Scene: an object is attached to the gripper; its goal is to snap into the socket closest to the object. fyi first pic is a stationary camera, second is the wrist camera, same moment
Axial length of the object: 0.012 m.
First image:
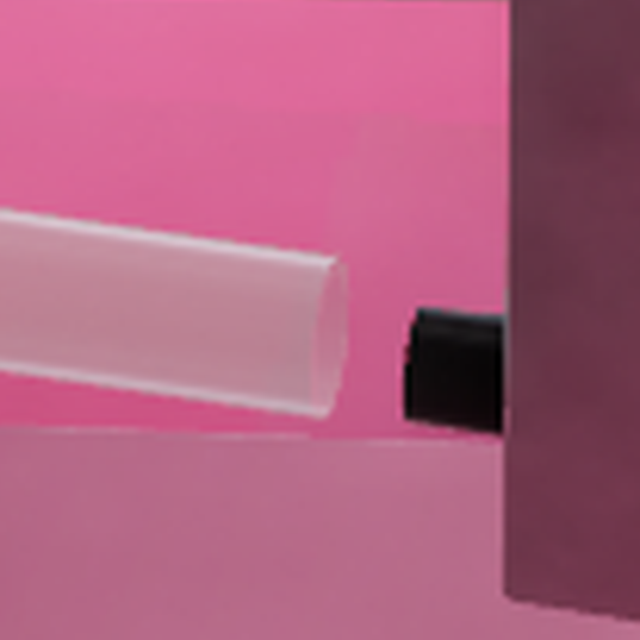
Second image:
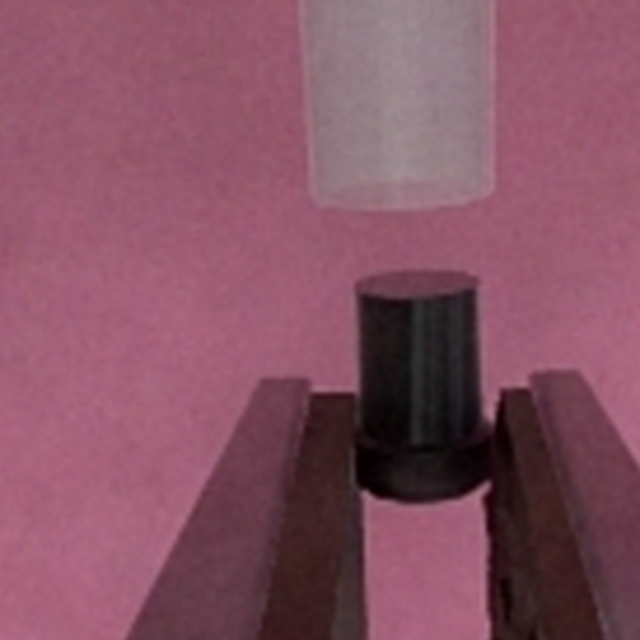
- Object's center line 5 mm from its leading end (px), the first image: (496, 375)
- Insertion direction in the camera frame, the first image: [-0.99, -0.15, 0.07]
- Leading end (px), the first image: (415, 365)
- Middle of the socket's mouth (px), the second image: (401, 193)
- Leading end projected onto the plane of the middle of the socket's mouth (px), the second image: (414, 188)
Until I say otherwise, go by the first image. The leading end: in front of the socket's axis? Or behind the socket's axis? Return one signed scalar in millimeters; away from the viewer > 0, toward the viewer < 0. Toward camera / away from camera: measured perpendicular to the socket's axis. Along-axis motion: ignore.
1.4
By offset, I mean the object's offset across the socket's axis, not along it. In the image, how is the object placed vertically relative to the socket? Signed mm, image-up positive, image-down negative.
-0.9 mm
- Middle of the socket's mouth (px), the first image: (330, 338)
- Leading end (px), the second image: (416, 282)
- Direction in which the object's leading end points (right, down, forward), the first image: [-0.99, -0.14, 0.07]
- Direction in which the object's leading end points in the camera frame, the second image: [-0.05, -0.89, -0.45]
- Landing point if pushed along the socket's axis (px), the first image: (334, 353)
